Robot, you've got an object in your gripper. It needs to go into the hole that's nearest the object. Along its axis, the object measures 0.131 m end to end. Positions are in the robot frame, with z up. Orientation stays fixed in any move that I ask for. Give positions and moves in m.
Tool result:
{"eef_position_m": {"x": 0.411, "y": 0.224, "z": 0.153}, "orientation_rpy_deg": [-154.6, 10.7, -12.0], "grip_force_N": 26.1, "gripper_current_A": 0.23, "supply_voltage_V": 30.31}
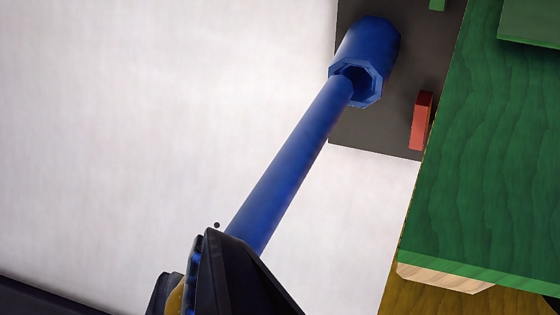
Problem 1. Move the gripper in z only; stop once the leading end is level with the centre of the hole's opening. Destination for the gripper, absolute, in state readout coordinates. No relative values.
{"x": 0.411, "y": 0.224, "z": 0.150}
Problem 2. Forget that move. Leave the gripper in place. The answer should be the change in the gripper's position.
{"x": 0.000, "y": 0.000, "z": 0.000}
